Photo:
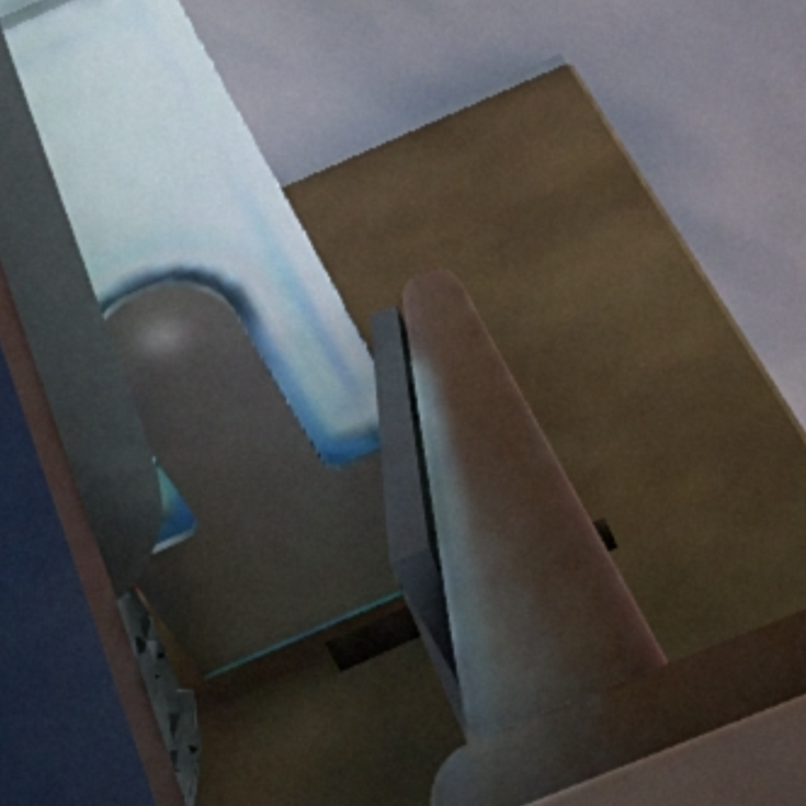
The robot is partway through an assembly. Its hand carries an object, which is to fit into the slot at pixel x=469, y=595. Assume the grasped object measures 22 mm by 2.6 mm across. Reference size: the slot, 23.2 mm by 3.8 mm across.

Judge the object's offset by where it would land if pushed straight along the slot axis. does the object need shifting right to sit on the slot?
yes
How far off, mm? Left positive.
9 mm
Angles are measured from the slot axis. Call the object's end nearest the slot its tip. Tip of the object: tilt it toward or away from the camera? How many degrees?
Toward, 13°
